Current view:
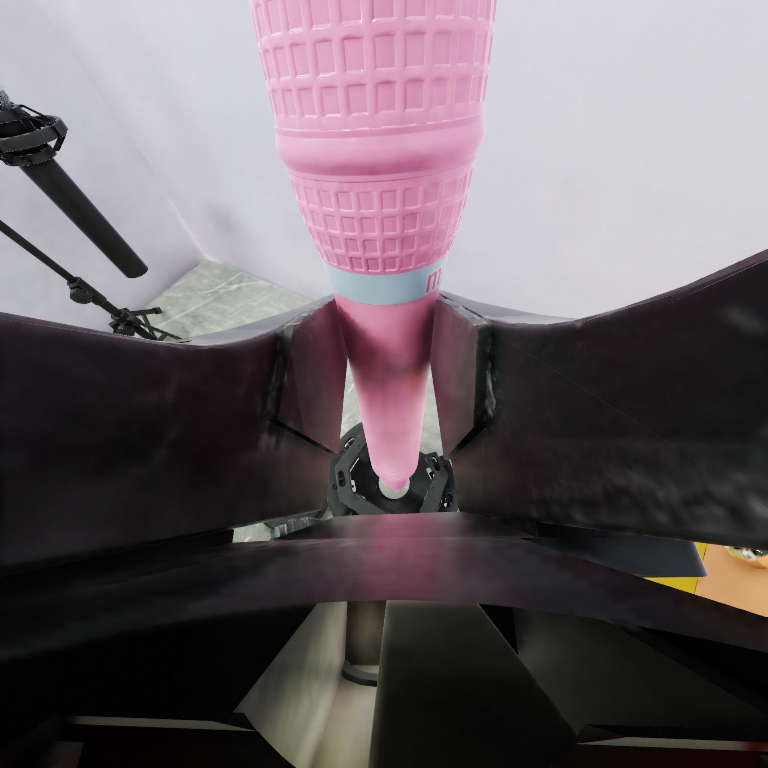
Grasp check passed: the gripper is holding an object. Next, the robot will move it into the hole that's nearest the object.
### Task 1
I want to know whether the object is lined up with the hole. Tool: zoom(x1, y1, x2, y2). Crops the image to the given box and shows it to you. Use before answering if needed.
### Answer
zoom(330, 410, 430, 510)
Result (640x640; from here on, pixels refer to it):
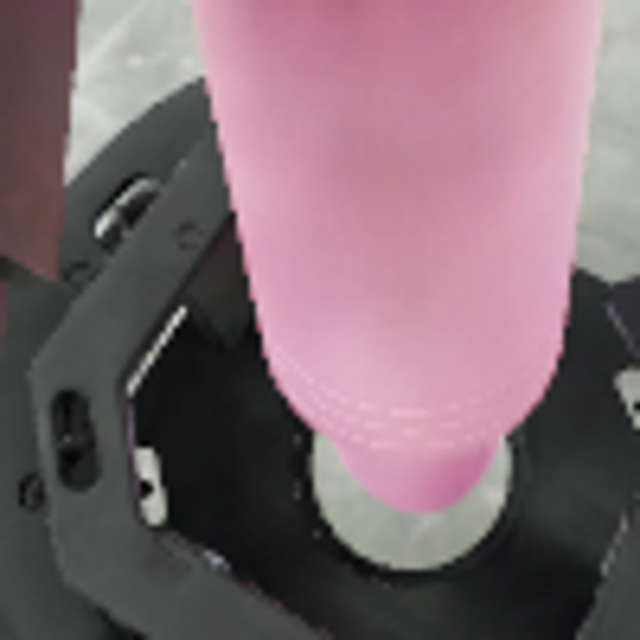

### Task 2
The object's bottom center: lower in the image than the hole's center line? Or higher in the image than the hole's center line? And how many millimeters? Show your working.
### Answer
Bottom at (418, 449), hole at (406, 460)
Gap along the axis ≈ 28.7 mm
Pushed straight in, it lands at (421, 480)
Its miss has a component of 20.3 px down in the image
Scale that way ≈ 7.71 px/mm
Offset = 20.3 / 7.71 = 2.6 mm
=> Lower, 2.6 mm

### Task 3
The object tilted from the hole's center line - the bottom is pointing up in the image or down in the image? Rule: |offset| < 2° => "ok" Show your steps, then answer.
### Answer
Bottom at (418, 449)
50 mm back along its center line: (409, 253)
If it were straight, that would be at (410, 373)
The difference has a component of 123.0 px up in the image
At about 10.34 px/mm, that's 123.0 / 10.34 = 11.9 mm
Its rear end leans asin(11.9 / 50) = 14° that way, so its bottom points down in the image
=> Down
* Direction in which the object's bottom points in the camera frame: [0.05, 0.66, 0.75]
